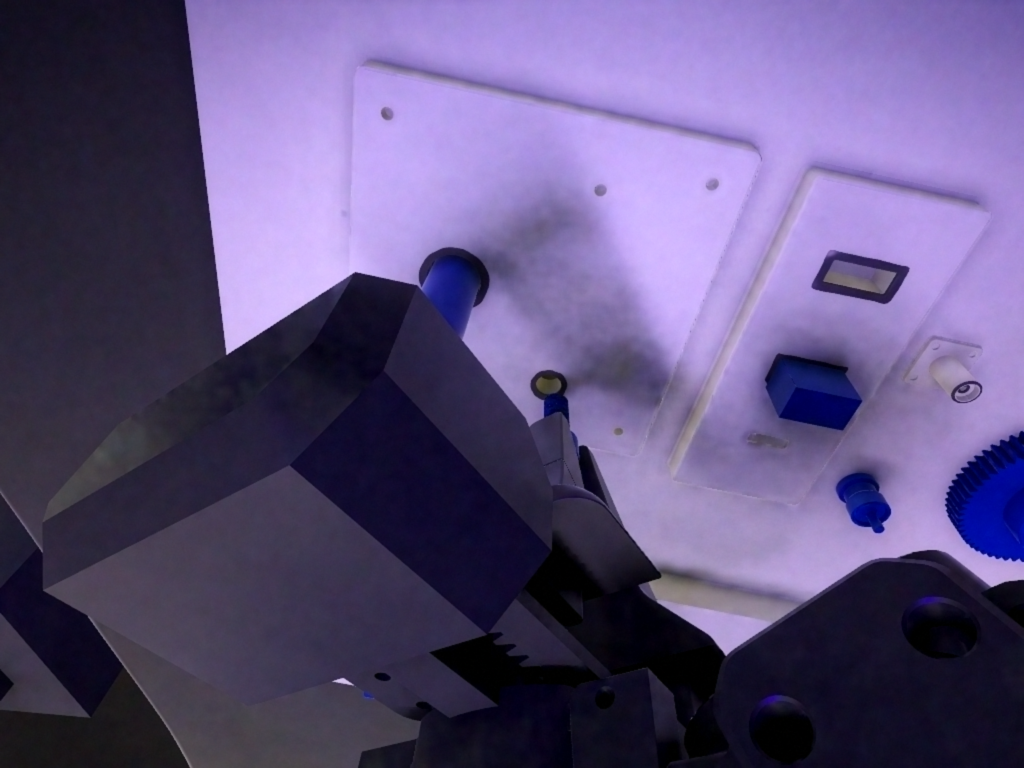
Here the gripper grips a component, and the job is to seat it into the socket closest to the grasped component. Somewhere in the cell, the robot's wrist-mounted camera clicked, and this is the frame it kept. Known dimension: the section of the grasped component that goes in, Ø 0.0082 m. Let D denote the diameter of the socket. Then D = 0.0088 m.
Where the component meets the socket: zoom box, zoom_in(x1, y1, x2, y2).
zoom_in(490, 350, 590, 450)
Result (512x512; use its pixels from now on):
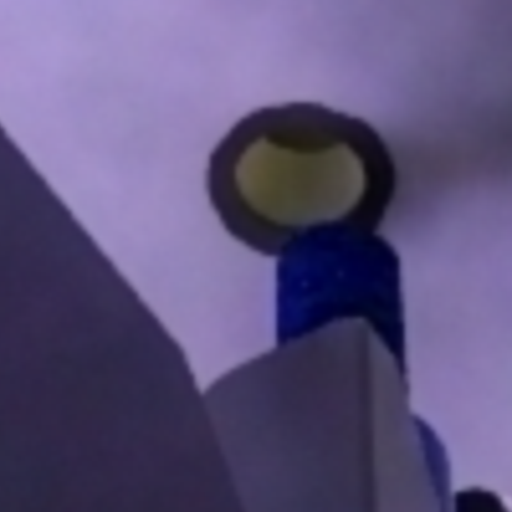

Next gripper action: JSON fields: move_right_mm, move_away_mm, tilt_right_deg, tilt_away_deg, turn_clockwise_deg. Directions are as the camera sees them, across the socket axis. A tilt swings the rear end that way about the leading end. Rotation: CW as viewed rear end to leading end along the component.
{"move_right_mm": -2.9, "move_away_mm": -2.8, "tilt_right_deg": -3, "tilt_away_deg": -1, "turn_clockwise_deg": 0}
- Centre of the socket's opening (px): (300, 182)
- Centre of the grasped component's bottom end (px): (338, 266)
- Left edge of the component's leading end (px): (275, 264)
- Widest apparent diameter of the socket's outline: 131 px
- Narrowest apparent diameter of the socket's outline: 105 px
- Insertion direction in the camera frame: [0.09, -0.57, 0.81]
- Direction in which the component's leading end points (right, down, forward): [0.04, -0.59, 0.80]
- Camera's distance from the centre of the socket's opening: 20.7 cm
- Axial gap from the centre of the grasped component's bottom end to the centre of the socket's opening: 5.4 mm
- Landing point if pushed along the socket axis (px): (340, 218)
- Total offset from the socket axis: 4.0 mm
